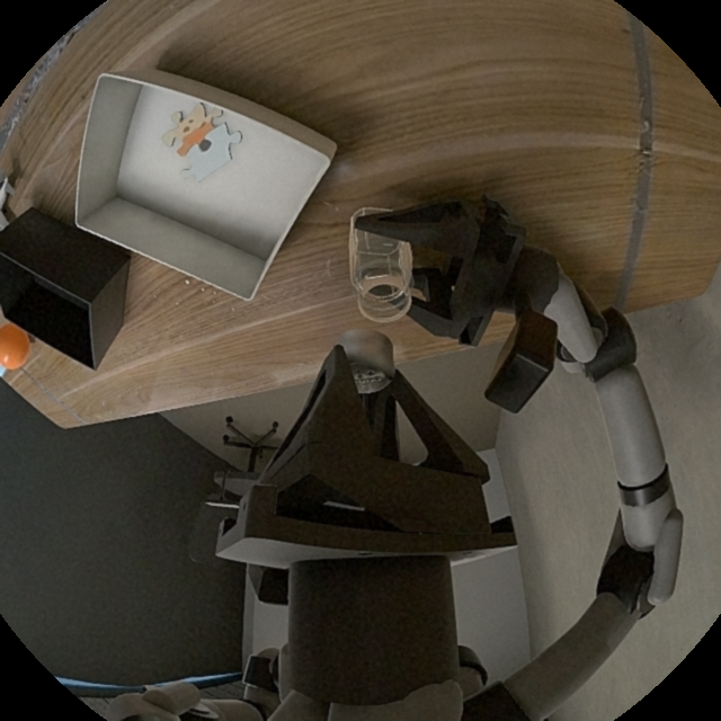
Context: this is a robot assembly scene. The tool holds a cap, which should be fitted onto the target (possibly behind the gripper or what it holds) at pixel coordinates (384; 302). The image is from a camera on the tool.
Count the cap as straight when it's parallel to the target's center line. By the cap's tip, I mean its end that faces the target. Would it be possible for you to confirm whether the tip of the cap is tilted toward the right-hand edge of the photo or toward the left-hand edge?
It is tilted toward the right-hand edge.
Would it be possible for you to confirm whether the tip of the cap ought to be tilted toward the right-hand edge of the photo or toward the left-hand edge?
It ought to be tilted toward the left-hand edge.
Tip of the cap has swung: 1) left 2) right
2
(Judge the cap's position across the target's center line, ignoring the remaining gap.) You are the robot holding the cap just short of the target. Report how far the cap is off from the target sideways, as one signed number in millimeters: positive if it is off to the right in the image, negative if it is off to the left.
-13.5 mm
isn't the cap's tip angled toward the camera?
yes
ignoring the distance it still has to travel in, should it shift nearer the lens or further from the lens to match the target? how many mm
nearer the lens, 17.8 mm
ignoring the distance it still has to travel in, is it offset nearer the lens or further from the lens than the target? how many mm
further from the lens, 17.8 mm
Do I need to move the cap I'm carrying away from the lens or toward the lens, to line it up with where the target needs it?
I need to move it toward the lens.
